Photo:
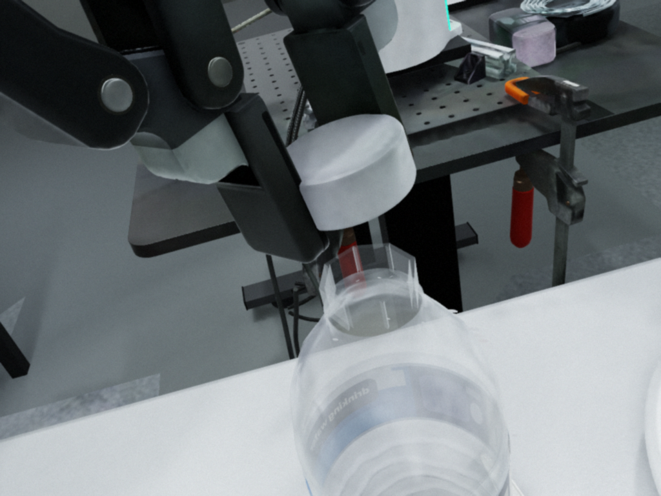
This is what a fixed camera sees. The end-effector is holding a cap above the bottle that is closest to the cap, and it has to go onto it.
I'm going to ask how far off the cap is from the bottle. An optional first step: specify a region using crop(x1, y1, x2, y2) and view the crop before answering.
crop(230, 50, 520, 340)
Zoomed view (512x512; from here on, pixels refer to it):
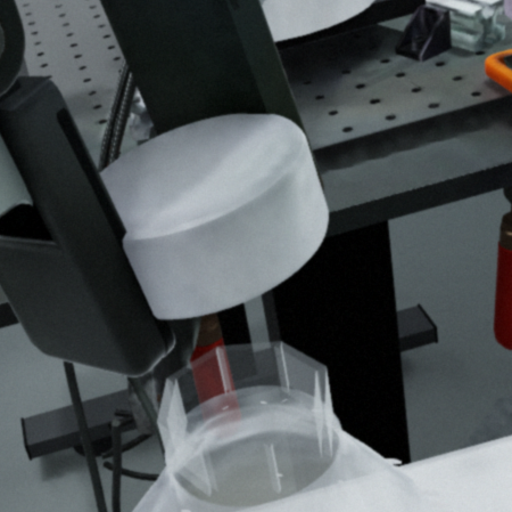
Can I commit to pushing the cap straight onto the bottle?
Not yet. Tilt the cap's back end 8° right and 2° to the near side, pivoting on its leading end. Move the cap 3 mm to the near side. Then slide it straight on.
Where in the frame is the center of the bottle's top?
(241, 394)
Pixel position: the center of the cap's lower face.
(217, 251)
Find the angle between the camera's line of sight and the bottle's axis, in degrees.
52°
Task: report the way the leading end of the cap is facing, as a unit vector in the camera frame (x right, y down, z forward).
[0.34, 0.78, 0.53]
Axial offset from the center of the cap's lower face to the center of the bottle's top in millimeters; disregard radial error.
21 mm
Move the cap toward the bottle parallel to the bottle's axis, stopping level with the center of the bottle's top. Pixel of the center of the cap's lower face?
(244, 381)
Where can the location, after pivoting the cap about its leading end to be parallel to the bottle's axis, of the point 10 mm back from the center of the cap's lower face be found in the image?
(203, 182)
